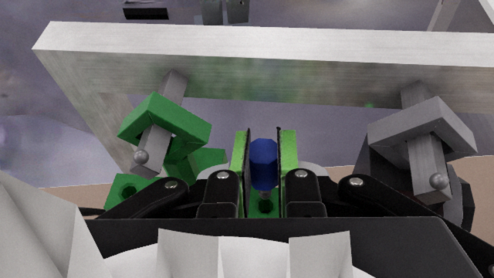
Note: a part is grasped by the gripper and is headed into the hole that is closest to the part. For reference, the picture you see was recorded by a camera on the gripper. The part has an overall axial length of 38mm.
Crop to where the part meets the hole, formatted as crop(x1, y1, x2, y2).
crop(220, 140, 320, 240)
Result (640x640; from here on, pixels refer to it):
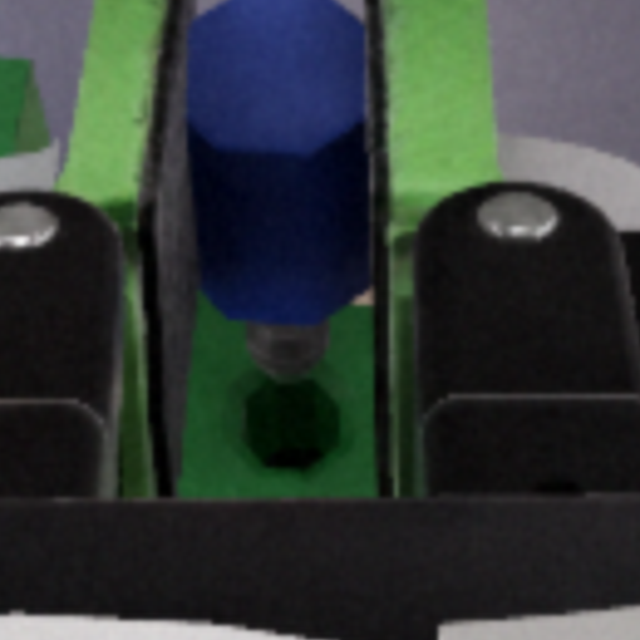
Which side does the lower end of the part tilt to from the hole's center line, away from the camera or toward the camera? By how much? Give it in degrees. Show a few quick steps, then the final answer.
If it were straight, the part would be seen about 25° from end-on
It's seen about 34° from end-on
Its back end leans 34 - 25 = 9° away from the camera, so its lower end points toward the camera
Final answer: Toward, 9°
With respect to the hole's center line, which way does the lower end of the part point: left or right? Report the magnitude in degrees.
Left, 1°
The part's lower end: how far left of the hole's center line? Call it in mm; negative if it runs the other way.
-0.2
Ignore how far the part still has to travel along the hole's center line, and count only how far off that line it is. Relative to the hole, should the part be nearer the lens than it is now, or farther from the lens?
Farther
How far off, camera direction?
2.8 mm too close to the camera.
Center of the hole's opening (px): (289, 416)
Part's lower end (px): (288, 366)
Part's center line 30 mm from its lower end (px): (278, 138)
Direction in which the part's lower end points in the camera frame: [0.06, 0.68, 0.73]
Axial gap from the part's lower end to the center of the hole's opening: 16.4 mm
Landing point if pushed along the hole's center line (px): (294, 445)
